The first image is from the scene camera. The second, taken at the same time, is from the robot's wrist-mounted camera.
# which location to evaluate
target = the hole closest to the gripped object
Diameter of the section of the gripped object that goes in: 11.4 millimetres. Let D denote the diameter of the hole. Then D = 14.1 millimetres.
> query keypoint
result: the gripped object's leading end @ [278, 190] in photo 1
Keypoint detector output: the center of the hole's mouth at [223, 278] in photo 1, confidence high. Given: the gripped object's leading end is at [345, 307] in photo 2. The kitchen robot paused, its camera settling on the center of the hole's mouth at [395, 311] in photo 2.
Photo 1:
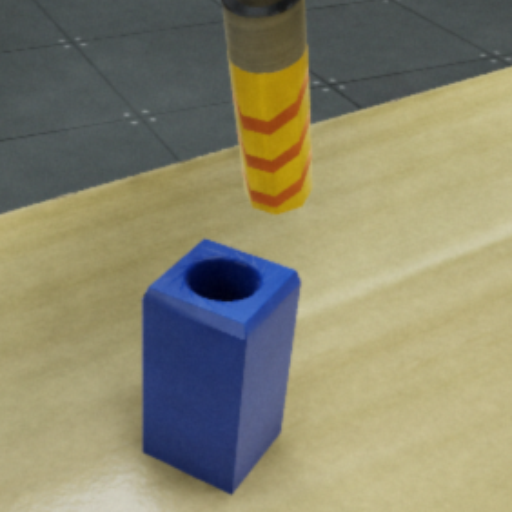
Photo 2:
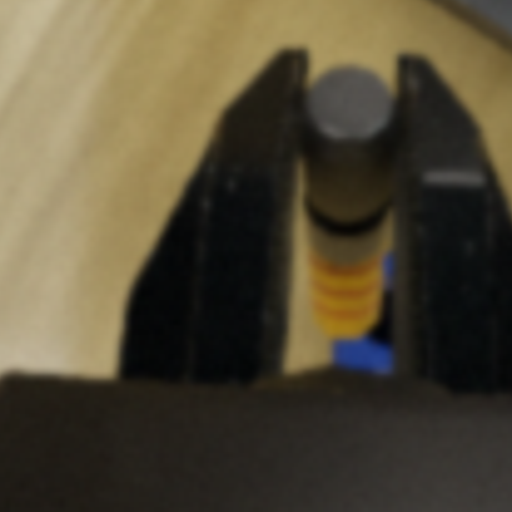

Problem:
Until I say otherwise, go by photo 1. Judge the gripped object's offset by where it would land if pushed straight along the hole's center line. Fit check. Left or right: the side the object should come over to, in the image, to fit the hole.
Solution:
Left

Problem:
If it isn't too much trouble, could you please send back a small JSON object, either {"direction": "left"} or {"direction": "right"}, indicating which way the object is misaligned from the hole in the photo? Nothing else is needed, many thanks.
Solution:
{"direction": "right"}

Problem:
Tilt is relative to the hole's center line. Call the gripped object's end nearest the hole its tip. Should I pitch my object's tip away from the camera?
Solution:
No.

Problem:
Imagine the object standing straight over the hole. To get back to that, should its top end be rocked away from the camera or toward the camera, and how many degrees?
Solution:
Away from the camera, 18 degrees.

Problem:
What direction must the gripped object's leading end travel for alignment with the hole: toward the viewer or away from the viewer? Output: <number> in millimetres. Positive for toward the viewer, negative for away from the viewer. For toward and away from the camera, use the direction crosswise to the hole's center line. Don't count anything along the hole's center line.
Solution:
-3.8

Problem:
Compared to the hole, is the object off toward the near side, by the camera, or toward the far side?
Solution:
Toward the near side, 3.8 mm.
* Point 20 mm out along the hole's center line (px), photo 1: [229, 190]
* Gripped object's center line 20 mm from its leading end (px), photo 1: [271, 104]
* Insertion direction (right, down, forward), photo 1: [0.00, 0.77, 0.64]
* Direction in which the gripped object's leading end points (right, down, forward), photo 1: [0.17, 0.55, 0.82]
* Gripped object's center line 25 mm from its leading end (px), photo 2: [346, 246]
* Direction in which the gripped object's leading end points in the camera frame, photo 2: [-0.07, 0.49, 0.87]
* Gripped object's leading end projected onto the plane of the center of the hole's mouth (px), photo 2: [344, 312]
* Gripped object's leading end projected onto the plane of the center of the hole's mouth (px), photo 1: [267, 292]

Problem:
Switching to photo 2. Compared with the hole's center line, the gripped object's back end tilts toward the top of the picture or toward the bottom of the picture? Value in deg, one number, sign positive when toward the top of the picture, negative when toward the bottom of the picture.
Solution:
19

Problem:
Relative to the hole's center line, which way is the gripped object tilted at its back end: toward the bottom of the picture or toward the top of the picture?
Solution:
Up
